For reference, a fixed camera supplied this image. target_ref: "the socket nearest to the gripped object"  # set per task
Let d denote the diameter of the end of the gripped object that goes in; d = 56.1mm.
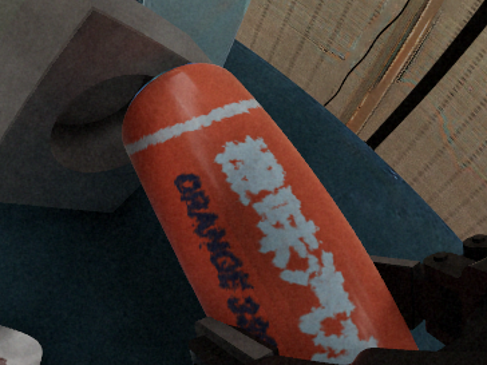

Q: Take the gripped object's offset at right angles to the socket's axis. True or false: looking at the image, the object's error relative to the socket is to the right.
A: True
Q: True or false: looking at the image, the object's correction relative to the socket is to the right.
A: False
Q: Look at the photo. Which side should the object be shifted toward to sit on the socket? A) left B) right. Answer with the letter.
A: A
